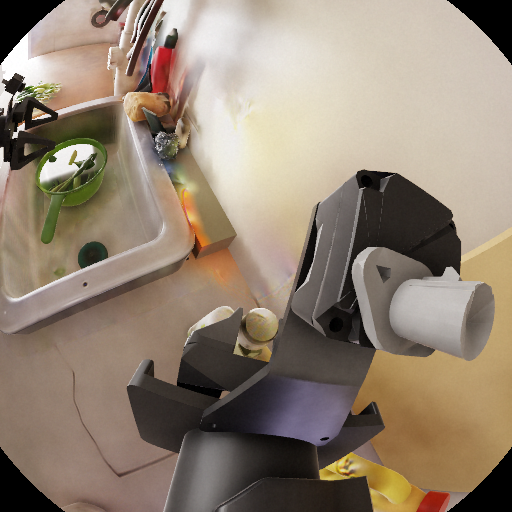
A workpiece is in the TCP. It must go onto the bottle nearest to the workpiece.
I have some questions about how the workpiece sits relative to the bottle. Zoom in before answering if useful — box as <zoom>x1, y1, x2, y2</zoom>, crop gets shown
<zoom>220, 290, 320, 390</zoom>
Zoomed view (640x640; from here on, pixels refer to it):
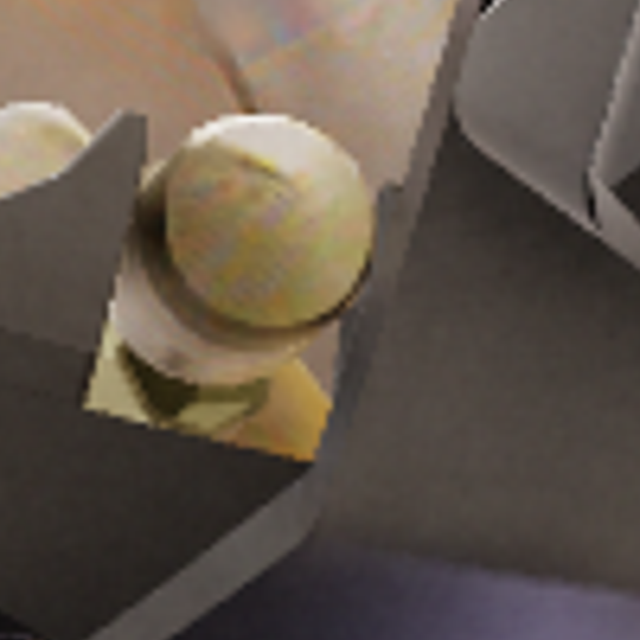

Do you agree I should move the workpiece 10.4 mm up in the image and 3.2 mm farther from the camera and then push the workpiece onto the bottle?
Not yet. That move goes the wrong way. Tilt the workpiece's tail end 7 deg down in the image and 10 deg farther from the camera, pivoting on its leading end. Move the workpiece 10.4 mm down in the image and 3.2 mm farther from the camera. Then slide it straight on.

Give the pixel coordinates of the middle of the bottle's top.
(200, 351)

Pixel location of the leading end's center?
(215, 268)

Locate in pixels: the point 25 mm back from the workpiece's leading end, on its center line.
(266, 225)

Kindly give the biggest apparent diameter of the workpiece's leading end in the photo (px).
238 px

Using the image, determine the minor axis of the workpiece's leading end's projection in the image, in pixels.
226 px

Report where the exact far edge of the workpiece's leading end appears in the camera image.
(325, 244)

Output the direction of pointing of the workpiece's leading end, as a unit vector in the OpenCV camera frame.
[-0.23, 0.50, 0.83]

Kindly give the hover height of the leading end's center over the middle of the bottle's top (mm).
16.5 mm

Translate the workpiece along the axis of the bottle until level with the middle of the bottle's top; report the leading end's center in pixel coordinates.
(164, 281)

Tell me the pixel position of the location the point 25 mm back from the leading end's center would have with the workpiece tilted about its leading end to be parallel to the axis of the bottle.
(310, 243)

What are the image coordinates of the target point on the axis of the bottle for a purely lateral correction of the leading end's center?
(254, 343)

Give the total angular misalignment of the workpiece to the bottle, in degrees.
12 deg
